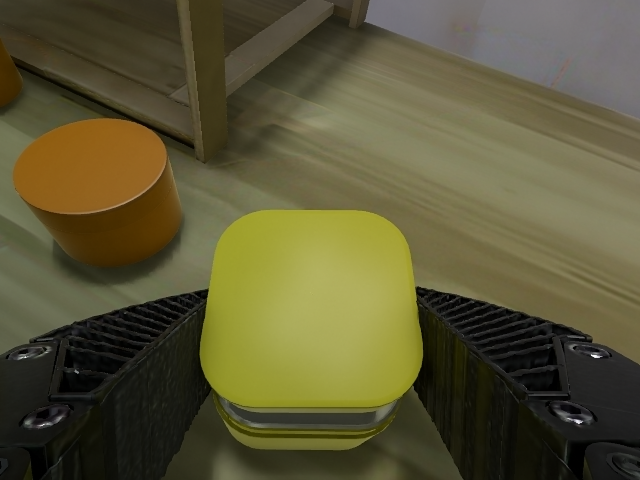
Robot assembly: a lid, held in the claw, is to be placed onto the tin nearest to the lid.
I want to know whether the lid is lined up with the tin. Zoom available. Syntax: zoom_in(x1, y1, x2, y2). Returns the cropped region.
zoom_in(140, 100, 520, 480)
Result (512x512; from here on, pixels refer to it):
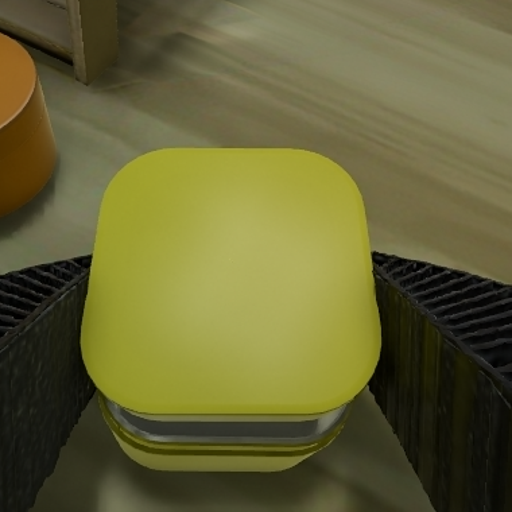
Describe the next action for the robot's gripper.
Tilt the lid's top 5° to the right and 7° further from the camera, pivoting on its leading end. Move the lid 1.4 mm to the right and 4.0 mm nearer to the camera. Then slide it straight on.
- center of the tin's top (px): (231, 313)
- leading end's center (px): (232, 281)
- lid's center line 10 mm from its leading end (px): (232, 264)
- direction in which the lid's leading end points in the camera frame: [-0.01, 0.50, 0.86]
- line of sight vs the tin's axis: 23°
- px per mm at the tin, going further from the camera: 4.3
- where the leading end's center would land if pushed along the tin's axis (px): (229, 296)
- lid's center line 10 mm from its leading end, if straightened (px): (237, 259)
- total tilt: 8°
